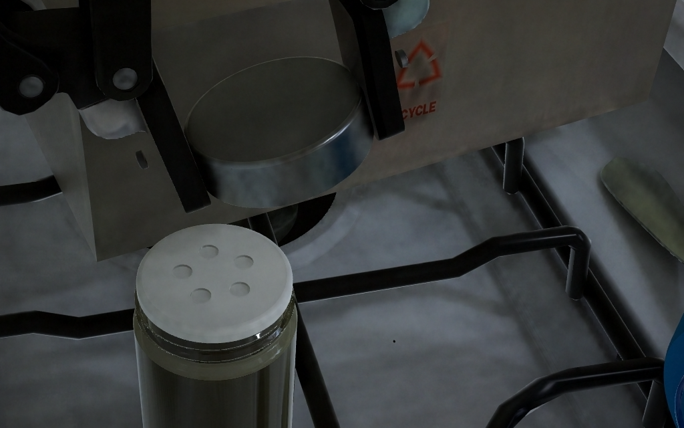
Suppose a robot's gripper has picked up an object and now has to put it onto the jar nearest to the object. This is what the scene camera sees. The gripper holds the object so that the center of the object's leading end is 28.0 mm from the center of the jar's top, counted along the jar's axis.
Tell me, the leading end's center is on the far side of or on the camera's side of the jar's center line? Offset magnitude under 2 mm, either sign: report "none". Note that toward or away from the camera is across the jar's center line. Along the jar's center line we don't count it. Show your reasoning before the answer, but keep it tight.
Leading end at [285, 149], jar at [214, 273]
Gap along the axis ≈ 28.0 mm
Pushed straight on, it lands at [283, 233]
Its miss has a component of 40.4 px away from the camera
Scale that way ≈ 2.68 px/mm
Offset = 40.4 / 2.68 = 15.1 mm
So: far side

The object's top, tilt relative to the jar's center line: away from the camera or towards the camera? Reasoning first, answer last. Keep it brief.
Leading end at [285, 149]
10 mm back along its center line: [275, 117]
If it were straight, that would be at [287, 117]
The difference has a component of 1.2 px away from the camera
At about 2.48 px/mm, that's 1.2 / 2.48 = 0.5 mm
Its top leans asin(0.5 / 10) = 3° that way, so its leading end points towards the camera
So: away

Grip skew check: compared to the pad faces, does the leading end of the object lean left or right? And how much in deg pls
0°

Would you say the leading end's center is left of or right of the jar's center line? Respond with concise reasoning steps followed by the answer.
Leading end at [285, 149], jar at [214, 273]
Gap along the axis ≈ 28.0 mm
Pushed straight on, it lands at [283, 233]
Its miss has a component of 67.9 px right
Scale that way ≈ 3.88 px/mm
Offset = 67.9 / 3.88 = 17.5 mm
So: right

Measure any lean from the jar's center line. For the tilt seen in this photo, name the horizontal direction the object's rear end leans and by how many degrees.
Left, 16°

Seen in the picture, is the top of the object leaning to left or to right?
left
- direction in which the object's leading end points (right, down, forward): [0.22, 0.75, 0.62]
